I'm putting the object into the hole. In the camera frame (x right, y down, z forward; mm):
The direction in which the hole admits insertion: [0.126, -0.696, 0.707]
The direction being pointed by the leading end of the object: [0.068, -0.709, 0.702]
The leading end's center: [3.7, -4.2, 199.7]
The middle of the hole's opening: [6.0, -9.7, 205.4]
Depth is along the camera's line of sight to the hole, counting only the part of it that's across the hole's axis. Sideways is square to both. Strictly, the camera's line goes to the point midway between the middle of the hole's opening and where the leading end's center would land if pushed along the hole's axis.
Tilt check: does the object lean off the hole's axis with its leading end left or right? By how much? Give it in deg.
3.4 degrees left

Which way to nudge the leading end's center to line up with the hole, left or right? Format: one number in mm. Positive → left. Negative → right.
-1.2

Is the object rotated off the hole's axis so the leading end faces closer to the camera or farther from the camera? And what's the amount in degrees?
0.4 degrees closer
